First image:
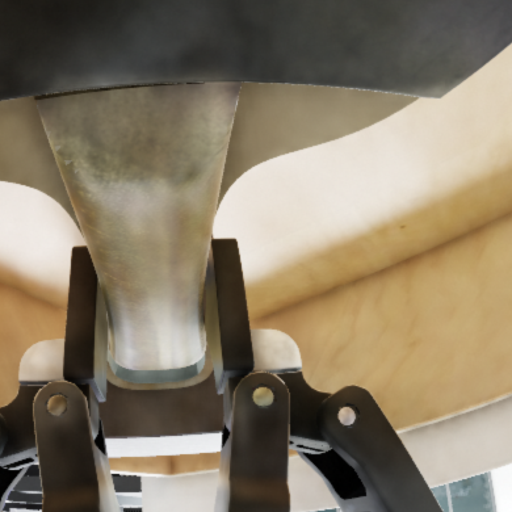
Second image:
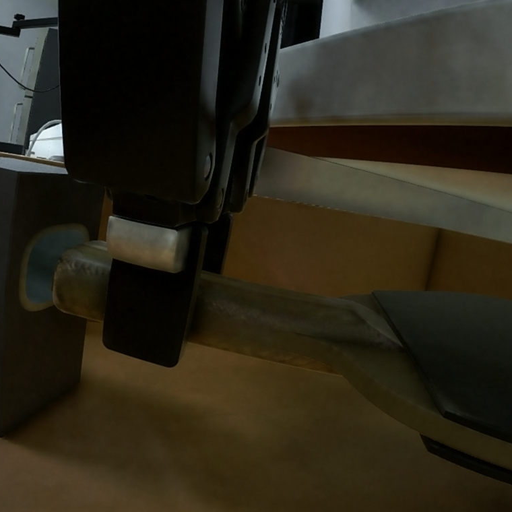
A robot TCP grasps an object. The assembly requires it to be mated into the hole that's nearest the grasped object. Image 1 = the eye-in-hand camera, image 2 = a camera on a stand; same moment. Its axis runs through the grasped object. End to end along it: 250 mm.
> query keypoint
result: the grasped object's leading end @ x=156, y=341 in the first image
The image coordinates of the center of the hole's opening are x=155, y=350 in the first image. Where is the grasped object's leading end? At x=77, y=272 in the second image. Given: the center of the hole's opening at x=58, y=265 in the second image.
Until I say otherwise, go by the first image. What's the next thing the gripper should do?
It's lined up and straight, so slide it straight in.
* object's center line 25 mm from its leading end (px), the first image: x=154, y=307
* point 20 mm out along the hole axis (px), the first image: x=155, y=327
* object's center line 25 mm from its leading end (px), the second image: x=147, y=292
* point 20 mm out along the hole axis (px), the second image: x=109, y=281
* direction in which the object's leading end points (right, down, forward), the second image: [-0.94, -0.17, 0.30]
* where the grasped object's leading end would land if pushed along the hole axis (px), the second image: x=58, y=266
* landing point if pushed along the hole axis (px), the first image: x=156, y=350
